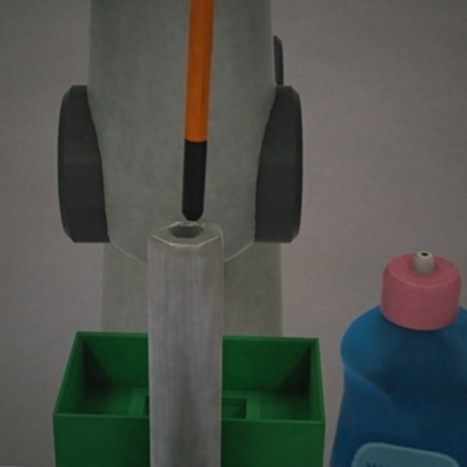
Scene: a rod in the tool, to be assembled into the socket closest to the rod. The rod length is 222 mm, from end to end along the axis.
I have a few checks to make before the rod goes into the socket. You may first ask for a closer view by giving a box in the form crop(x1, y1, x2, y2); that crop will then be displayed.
crop(130, 150, 260, 280)
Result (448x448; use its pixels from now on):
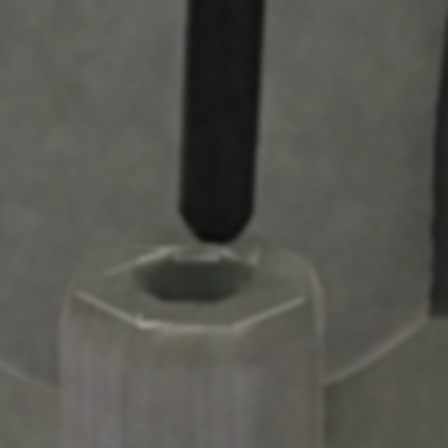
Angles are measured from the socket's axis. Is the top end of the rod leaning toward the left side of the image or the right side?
Right side
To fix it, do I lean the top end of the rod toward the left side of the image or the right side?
Left side
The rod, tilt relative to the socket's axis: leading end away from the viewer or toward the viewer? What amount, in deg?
Toward, 1 degree
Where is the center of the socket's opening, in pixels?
(192, 274)
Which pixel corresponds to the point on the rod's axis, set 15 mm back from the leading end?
(222, 87)
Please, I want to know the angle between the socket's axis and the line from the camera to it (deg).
64 degrees
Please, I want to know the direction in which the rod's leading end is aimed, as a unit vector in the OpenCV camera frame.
[-0.06, 0.90, 0.43]
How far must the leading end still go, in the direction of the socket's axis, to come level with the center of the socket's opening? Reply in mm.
3.0 mm
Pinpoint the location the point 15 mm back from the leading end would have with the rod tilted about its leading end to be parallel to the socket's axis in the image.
(216, 87)
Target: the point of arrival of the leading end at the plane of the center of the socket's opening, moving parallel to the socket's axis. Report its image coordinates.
(215, 267)
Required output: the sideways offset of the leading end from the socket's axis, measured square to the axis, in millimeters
2.6 mm
